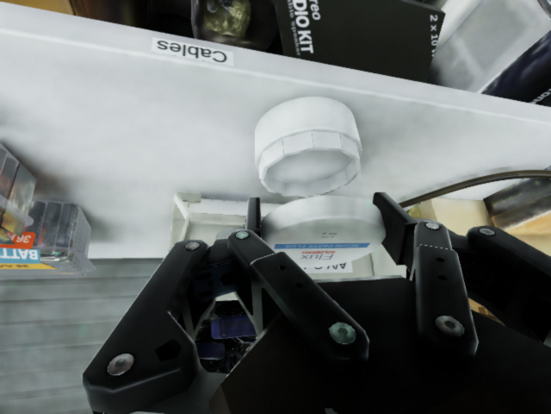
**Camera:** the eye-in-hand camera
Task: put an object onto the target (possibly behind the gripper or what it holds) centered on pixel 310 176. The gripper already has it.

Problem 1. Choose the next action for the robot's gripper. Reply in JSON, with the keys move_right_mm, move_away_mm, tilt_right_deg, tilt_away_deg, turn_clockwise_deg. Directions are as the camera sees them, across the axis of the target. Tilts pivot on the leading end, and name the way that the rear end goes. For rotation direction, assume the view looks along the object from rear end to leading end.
{"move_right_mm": -0.7, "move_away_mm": -0.7, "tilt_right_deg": 0, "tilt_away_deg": 7, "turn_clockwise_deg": 0}
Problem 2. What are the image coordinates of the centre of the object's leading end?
(318,225)
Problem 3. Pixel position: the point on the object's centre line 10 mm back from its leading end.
(321,243)
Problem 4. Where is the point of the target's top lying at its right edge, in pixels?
(361,168)
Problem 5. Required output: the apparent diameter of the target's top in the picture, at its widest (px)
101
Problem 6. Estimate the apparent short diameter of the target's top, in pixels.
48
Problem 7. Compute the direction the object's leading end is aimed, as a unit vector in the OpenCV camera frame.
[-0.06, -0.86, 0.50]
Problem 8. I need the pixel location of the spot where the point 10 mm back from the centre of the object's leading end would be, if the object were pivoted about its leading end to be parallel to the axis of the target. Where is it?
(321,243)
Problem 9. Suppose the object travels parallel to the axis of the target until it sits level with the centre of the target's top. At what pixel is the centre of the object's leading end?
(311,176)
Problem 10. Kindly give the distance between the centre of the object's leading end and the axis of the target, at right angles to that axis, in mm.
1.0
